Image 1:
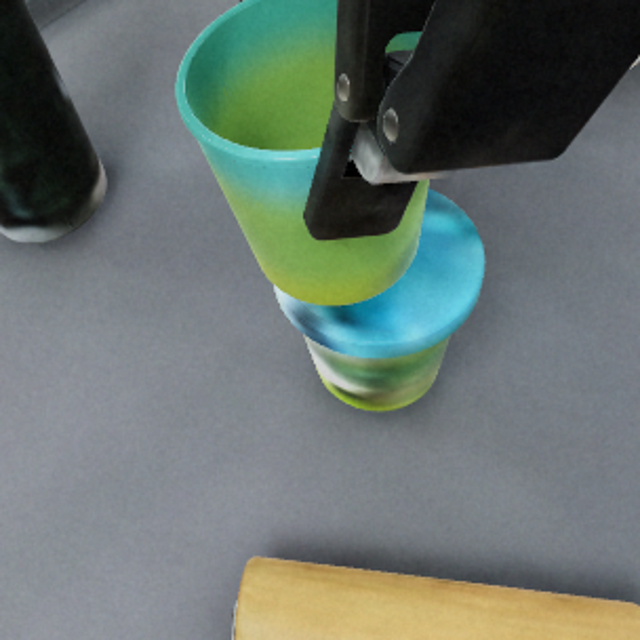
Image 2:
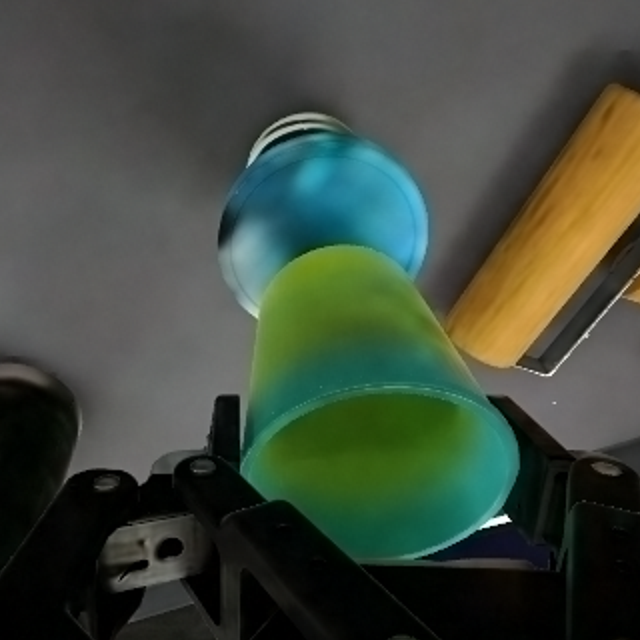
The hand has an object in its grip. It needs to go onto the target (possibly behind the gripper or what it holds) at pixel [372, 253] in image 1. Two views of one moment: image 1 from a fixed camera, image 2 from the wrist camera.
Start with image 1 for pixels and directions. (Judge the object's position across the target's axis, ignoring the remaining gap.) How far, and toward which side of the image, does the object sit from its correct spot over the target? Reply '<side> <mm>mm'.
left 12.0mm
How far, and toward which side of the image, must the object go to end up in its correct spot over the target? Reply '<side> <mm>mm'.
right 12.0mm
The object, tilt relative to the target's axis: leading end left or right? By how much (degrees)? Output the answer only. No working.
right, 2°
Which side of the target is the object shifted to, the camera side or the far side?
The camera side, 7.9 mm.
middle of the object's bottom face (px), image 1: (335, 241)
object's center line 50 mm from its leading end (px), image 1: (318, 131)
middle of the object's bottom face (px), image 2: (335, 311)
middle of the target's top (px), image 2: (321, 249)
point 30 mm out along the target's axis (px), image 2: (331, 293)
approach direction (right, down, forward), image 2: [0.02, -0.61, 0.79]
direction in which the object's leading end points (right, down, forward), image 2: [0.02, -0.64, 0.77]
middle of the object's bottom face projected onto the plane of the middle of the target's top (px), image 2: (329, 285)
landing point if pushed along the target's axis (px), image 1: (338, 273)
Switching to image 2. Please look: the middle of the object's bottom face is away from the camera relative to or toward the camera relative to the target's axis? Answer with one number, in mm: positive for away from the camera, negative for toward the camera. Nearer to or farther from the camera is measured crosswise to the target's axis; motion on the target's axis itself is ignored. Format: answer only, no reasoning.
14.4
